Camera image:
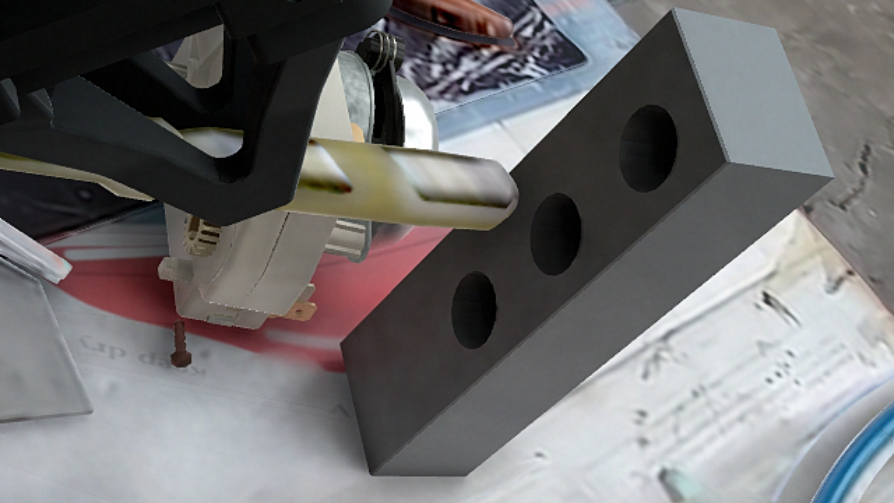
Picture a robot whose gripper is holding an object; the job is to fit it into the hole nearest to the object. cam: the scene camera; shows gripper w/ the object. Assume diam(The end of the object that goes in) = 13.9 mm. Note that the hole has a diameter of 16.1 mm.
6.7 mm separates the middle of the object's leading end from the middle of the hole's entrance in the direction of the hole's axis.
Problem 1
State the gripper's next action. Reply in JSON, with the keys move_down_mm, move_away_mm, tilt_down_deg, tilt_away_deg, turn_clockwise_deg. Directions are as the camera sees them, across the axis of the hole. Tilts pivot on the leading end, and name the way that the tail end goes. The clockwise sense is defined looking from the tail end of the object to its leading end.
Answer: {"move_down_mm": 6.2, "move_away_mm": -6.9, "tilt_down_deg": -1, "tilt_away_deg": -1, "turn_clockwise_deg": 0}
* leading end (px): (510, 197)
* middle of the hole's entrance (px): (555, 234)
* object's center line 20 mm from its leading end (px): (423, 187)
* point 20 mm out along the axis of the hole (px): (470, 225)
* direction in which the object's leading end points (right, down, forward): [0.84, 0.07, 0.54]
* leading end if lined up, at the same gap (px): (527, 231)
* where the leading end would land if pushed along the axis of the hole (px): (537, 200)
